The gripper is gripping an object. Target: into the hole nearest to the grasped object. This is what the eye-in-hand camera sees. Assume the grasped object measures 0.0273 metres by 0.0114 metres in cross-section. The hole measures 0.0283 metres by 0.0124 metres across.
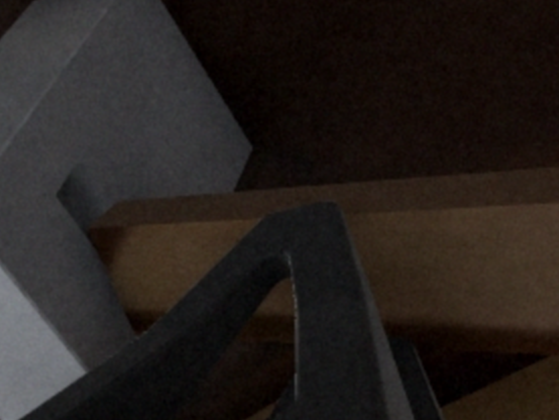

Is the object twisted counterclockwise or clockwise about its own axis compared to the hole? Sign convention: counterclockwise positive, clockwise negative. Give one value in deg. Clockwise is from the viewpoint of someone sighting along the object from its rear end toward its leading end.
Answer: -14
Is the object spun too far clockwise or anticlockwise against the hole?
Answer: clockwise
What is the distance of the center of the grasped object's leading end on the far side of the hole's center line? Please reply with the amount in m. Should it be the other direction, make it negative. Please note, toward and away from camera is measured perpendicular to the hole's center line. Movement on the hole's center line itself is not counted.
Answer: -0.0003
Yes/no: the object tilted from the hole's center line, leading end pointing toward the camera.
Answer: no
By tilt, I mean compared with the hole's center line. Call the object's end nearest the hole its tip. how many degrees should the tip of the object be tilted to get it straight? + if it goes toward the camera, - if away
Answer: +5°
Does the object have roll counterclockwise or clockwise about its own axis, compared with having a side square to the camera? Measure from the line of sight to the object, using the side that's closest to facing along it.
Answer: counterclockwise
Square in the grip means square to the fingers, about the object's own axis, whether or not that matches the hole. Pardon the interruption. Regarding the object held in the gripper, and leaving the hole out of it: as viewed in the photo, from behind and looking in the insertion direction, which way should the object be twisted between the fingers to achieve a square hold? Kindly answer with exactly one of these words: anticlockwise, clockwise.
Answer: anticlockwise
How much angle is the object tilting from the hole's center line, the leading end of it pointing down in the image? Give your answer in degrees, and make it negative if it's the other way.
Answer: -4
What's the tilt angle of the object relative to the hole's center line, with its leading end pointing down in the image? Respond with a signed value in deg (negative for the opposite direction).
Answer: -4
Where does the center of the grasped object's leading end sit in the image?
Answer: (126, 267)
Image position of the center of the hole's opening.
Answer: (100, 221)
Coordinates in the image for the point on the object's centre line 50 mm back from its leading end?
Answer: (315, 264)
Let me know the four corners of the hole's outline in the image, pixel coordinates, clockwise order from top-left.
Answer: (79, 157), (142, 244), (122, 284), (55, 195)
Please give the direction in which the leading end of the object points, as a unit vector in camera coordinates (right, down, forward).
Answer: [-0.76, 0.16, 0.63]
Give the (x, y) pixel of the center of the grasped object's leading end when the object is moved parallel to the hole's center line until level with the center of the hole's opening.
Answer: (106, 270)
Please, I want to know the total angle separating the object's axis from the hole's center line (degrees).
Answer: 7°
